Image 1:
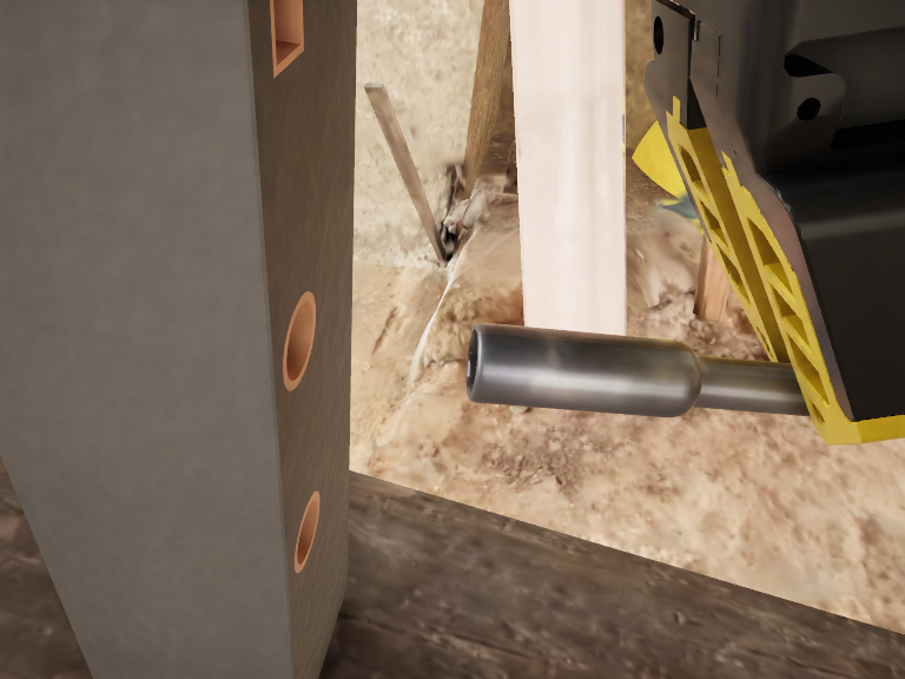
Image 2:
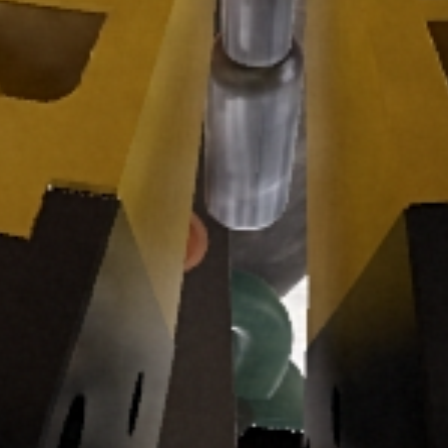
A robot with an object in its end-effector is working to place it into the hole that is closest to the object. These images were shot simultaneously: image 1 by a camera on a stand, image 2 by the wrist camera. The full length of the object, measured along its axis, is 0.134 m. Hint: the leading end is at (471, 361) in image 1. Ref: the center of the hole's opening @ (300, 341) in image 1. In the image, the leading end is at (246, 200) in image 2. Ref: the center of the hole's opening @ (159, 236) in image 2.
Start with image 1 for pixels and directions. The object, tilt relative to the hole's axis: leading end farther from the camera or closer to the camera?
closer
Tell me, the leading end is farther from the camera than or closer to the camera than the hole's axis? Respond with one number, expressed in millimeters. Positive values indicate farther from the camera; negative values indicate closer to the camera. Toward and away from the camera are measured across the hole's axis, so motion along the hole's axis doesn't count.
-13.5
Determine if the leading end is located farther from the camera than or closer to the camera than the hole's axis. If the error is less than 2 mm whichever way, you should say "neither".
closer
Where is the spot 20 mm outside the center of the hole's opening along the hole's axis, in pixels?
(401, 359)
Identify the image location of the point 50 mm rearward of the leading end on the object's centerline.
(742, 381)
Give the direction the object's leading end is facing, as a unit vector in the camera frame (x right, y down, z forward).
[-0.99, -0.08, -0.13]
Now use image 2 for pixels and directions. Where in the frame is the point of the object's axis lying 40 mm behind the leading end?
(251, 42)
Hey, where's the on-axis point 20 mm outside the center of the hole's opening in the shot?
(177, 188)
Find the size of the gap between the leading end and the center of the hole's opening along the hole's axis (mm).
33.7 mm
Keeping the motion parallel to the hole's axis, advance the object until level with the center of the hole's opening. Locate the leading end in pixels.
(204, 280)
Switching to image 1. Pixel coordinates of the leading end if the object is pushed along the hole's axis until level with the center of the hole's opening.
(281, 328)
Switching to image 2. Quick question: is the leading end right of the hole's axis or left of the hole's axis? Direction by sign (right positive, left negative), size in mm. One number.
11.9
